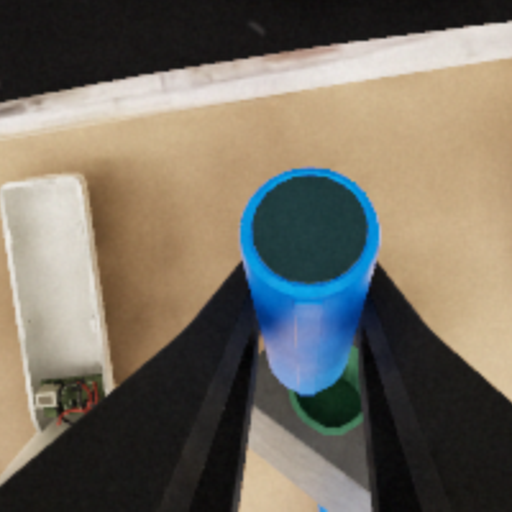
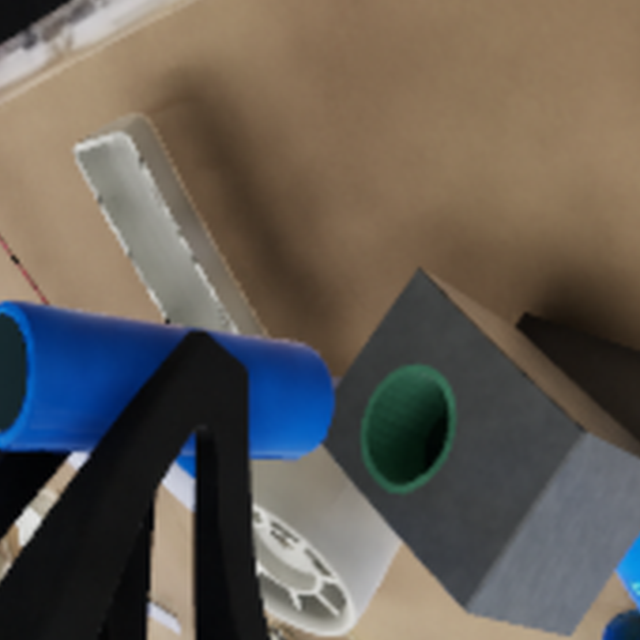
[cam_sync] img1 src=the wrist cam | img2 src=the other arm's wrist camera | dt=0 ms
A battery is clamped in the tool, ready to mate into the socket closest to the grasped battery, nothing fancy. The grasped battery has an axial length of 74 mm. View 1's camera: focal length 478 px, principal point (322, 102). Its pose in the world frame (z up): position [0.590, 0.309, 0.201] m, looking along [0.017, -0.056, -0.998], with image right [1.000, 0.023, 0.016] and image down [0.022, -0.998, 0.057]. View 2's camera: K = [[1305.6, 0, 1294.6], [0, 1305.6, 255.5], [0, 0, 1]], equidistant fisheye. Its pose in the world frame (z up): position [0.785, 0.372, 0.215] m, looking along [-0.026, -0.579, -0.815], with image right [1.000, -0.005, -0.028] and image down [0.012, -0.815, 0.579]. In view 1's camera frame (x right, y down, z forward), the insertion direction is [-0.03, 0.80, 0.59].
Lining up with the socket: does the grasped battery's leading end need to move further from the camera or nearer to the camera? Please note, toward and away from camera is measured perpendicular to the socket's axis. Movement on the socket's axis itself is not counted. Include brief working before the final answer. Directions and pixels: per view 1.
View 1: leading end at (308, 348), socket at (332, 383)
View 2: leading end at (299, 401), socket at (406, 428)
Let g be the gap along the axis, d the offset away from view 1's camera, and s the offset to the right in view 1
s ≈ -7.4 mm
In view 1 it looks 7.5 mm out along the axis: 0.39 g + 0.92 d + 0.05 s = 7.5
In view 2 it looks 22.8 mm out along the axis: 0.66 g + 0.13 d - 0.74 s = 22.8
Solving: g = 26.8 mm, d = -2.8 mm
Final answer: further
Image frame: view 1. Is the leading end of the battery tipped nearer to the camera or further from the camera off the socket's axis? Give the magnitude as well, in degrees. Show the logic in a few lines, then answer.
Leading end at (308, 348)
50 mm back along its center line: (309, 282)
If it were straight, that would be at (310, 229)
The difference has a component of 48.9 px nearer to the camera
At about 4.25 px/mm, that's 48.9 / 4.25 = 11.5 mm
Its tail end leans asin(11.5 / 50) = 13° that way, so its leading end points further from the camera
Final answer: further, 13°
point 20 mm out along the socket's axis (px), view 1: (334, 351)
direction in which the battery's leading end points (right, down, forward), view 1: [-0.03, 0.64, 0.76]
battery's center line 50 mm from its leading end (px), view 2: (108, 385)
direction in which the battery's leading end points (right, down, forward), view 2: [0.02, 0.14, 0.99]
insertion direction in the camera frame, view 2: [0.02, 0.36, 0.93]
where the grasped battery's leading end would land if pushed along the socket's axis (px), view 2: (379, 437)
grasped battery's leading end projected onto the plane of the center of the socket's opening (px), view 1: (307, 392)
